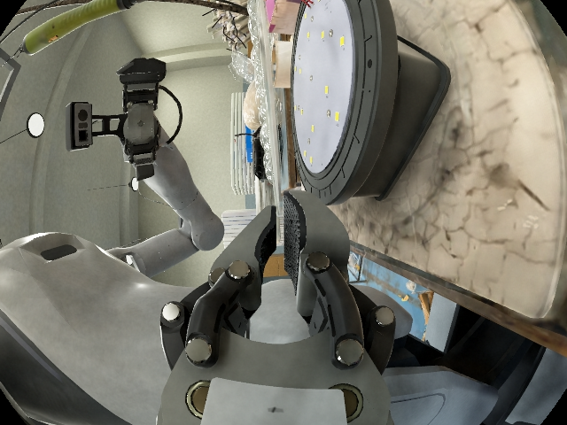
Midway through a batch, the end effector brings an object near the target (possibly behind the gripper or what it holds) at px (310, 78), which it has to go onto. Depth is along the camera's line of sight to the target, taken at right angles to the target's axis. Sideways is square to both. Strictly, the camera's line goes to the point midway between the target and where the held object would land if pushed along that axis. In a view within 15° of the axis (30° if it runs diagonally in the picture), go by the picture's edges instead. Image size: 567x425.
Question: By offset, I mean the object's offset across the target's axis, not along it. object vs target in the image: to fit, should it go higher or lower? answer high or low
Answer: high

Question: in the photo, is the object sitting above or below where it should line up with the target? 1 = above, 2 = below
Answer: 2

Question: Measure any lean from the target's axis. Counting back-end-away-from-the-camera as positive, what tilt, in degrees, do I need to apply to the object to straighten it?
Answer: -3 degrees

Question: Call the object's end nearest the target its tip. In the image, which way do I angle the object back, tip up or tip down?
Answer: Tip down
